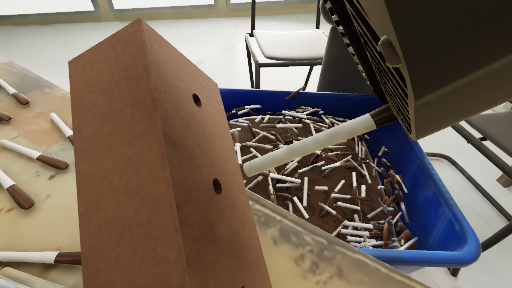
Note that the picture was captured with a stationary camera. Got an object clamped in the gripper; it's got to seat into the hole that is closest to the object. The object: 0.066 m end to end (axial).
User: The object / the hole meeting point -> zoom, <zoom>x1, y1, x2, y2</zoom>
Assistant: <zoom>160, 78, 370, 288</zoom>
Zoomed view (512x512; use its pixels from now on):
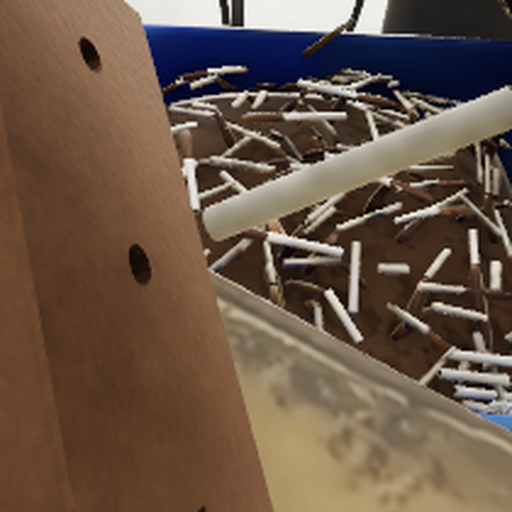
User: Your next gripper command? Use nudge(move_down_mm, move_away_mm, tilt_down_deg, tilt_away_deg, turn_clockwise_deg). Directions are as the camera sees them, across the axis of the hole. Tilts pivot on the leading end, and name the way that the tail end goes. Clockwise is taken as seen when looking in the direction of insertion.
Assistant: nudge(1.8, 1.5, 2, 2, 0)
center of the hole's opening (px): (140, 264)
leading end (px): (210, 225)
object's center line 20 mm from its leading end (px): (352, 169)
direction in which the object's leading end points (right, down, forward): [-0.88, 0.37, 0.28]
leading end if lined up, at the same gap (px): (218, 236)
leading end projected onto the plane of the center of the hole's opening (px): (131, 253)
